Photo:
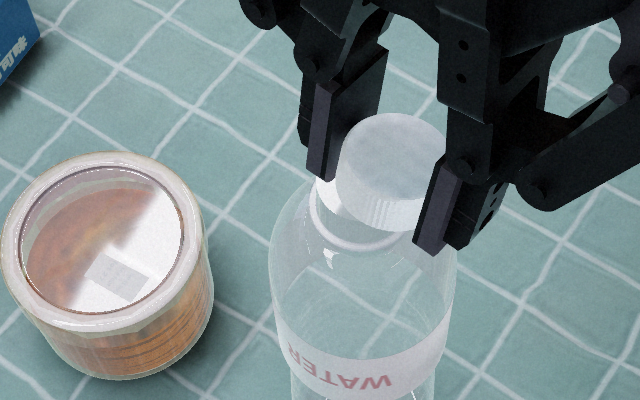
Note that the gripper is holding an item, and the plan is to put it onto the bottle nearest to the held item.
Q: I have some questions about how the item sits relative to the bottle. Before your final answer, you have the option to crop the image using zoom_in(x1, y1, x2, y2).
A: zoom_in(280, 90, 520, 330)
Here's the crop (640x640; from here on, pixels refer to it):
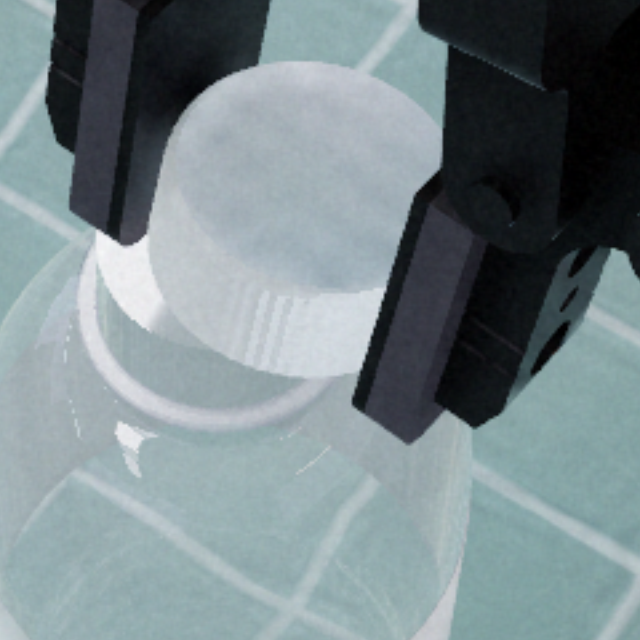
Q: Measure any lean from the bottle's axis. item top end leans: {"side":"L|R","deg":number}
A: {"side":"R","deg":7}
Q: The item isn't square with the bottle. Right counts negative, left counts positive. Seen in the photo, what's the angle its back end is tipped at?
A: -7°
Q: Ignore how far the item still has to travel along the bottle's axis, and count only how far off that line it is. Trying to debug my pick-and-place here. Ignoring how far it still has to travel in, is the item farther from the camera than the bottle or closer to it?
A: Closer
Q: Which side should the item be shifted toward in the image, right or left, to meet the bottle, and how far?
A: Left, 8 mm
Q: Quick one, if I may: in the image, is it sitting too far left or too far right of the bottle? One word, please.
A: right
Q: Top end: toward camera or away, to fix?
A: toward
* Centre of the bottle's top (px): (219, 238)
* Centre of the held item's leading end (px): (295, 255)
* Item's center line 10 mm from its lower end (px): (310, 195)
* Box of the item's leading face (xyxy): [146, 138, 443, 378]
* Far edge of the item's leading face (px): (294, 138)
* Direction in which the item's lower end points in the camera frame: [-0.10, 0.58, 0.81]
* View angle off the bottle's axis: 29°
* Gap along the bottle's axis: 5 mm
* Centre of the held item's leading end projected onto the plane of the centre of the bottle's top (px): (294, 278)
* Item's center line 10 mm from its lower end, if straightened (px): (297, 206)
